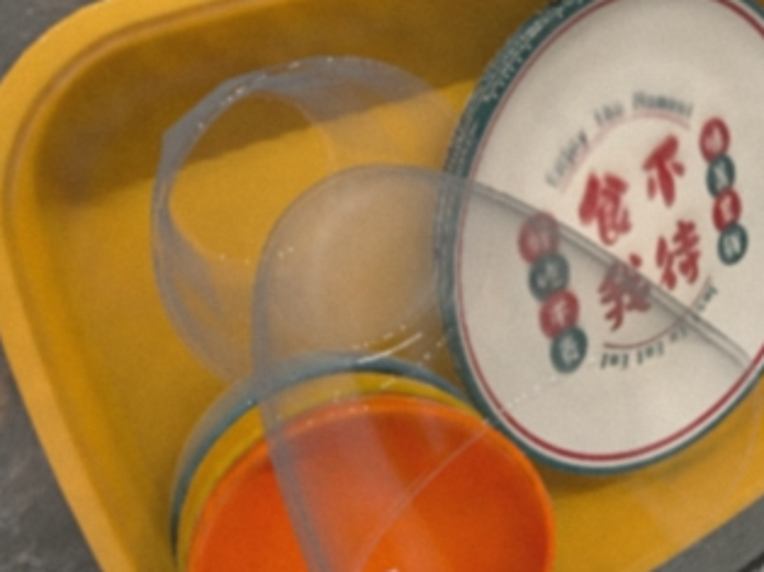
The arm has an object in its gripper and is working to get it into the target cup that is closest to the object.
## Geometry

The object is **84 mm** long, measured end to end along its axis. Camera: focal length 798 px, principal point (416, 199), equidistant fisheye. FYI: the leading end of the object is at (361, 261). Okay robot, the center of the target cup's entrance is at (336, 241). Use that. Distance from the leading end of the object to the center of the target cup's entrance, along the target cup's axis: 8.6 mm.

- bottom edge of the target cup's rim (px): (341, 398)
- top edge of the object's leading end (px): (370, 162)
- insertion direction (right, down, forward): [-0.43, -0.19, 0.88]
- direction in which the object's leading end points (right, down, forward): [-0.42, -0.44, 0.80]
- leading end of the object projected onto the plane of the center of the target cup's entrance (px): (347, 251)
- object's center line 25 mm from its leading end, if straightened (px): (408, 295)
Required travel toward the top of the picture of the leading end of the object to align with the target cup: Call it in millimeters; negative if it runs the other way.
2.6
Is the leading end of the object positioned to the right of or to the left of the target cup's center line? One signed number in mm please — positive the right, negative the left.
2.6
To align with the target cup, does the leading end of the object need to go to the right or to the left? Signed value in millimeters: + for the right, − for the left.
-2.6
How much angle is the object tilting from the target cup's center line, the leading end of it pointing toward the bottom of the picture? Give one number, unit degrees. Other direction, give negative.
-14.8
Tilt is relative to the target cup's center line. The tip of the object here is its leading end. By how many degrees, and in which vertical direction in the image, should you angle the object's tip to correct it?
14.8° down
